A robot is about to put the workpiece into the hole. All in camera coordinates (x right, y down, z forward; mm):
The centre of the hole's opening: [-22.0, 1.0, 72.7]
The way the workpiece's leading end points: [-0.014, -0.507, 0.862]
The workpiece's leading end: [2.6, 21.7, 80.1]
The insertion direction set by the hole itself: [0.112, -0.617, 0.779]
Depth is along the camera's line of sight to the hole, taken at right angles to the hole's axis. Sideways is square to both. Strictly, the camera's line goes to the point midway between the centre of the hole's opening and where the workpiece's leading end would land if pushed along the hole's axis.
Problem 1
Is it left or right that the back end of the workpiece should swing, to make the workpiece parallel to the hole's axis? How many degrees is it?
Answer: left, 5°
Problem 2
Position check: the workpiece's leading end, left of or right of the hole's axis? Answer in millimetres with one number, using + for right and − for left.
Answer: 30
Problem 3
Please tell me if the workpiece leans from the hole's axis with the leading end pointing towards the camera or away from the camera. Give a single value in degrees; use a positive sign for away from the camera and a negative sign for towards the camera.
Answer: 10
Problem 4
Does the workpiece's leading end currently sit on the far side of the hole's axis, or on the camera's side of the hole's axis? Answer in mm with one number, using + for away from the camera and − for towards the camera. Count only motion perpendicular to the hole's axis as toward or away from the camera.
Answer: 13
